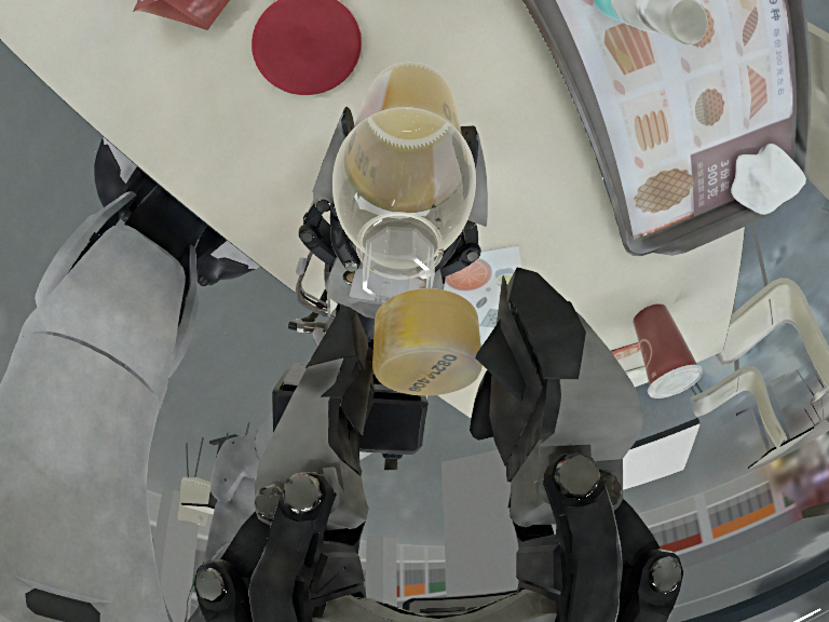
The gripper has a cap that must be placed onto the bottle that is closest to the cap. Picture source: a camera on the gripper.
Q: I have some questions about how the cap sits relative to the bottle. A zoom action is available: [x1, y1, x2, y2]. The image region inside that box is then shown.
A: [340, 230, 550, 440]
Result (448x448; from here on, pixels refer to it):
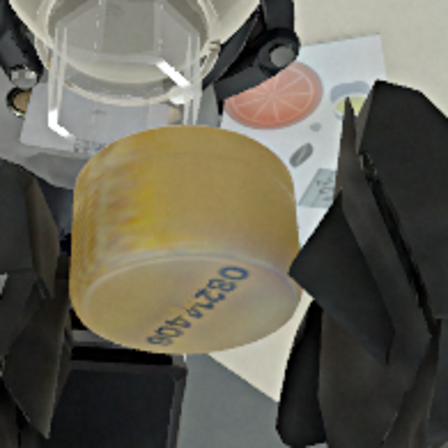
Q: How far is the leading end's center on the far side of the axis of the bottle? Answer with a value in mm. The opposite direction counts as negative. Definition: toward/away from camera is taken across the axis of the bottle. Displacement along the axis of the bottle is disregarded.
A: -2.0
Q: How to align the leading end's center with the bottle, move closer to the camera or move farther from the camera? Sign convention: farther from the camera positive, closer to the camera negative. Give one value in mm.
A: 2.0
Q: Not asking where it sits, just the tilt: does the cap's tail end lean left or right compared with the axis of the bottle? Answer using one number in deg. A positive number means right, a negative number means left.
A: 0
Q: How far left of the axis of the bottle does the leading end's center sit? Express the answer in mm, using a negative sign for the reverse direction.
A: -8.8
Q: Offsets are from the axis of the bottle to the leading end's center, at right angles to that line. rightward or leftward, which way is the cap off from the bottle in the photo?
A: rightward
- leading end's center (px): (184, 195)
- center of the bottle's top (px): (122, 111)
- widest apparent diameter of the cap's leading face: 219 px
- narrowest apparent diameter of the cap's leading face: 130 px
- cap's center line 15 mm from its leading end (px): (186, 294)
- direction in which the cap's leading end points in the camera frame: [0.00, -0.79, 0.61]
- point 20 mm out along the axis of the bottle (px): (118, 222)
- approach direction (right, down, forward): [0.00, -0.78, 0.62]
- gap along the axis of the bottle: 16.9 mm
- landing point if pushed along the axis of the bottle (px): (182, 102)
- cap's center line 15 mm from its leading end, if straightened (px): (186, 293)
